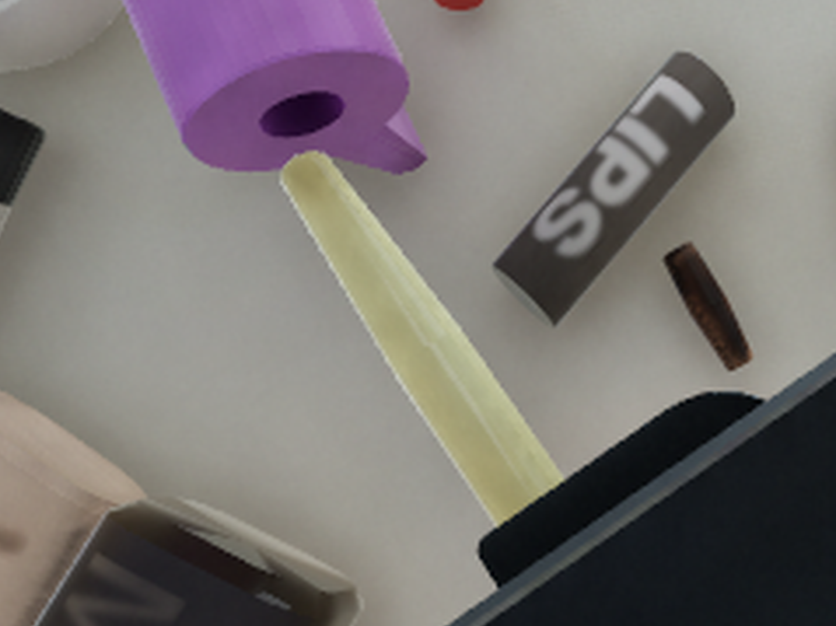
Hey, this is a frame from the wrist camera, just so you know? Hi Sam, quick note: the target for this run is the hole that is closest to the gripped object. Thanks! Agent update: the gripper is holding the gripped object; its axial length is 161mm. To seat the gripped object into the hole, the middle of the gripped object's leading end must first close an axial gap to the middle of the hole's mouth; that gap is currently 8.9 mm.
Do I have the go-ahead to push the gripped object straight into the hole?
Not yet. Tilt the gripped object's back end 10.4° left, pivoting on its leading end. Shift the gripped object 3.0 mm right and 4.5 mm farther from the camera. Then guide it straight in.

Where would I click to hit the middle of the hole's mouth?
[303, 115]

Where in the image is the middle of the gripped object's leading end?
[300, 163]

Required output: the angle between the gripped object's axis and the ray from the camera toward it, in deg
64.9°

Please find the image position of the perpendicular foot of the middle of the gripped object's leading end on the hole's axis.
[327, 168]

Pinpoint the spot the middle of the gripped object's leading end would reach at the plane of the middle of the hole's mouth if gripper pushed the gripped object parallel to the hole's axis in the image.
[275, 107]
